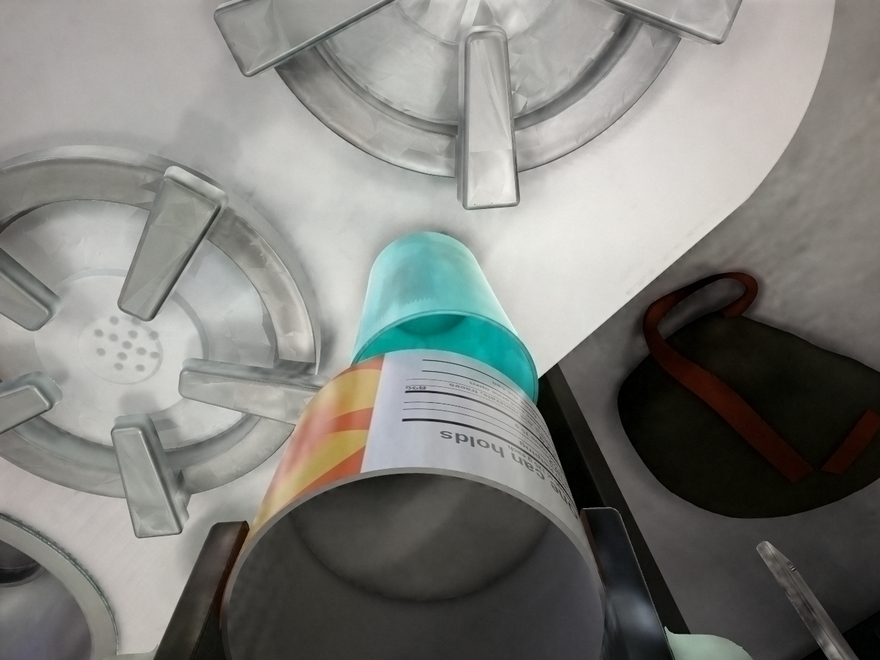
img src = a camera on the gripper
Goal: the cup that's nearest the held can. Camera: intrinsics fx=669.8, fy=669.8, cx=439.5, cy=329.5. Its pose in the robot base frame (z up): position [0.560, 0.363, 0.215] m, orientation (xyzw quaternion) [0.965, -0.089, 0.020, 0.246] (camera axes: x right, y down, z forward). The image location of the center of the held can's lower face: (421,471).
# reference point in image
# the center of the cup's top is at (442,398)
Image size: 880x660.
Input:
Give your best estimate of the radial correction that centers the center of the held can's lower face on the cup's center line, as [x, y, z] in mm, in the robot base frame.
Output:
[8.1, 13.7, 0.0]
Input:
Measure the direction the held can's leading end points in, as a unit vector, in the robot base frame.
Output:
[0.04, -0.19, -0.98]
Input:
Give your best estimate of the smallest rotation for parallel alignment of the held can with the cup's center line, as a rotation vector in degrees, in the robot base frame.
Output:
[11, 3, 0]
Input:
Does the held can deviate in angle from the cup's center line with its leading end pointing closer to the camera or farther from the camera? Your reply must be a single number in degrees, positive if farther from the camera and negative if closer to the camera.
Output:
+11
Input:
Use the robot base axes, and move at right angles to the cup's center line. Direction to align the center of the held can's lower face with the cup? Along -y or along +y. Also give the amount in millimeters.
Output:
13.7 mm +y
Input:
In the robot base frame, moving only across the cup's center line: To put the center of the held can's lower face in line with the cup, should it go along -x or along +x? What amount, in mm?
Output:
8.1 mm +x
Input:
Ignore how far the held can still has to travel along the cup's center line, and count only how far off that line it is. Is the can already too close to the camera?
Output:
No
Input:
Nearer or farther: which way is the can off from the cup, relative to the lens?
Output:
Farther
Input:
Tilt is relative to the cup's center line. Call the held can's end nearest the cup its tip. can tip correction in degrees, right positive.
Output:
-3
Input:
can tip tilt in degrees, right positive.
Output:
3
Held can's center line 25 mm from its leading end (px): (419,532)
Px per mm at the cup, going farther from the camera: 3.3
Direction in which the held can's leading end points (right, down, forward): [-0.01, -0.31, 0.95]
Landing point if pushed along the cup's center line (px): (419,447)
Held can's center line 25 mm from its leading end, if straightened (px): (428,549)
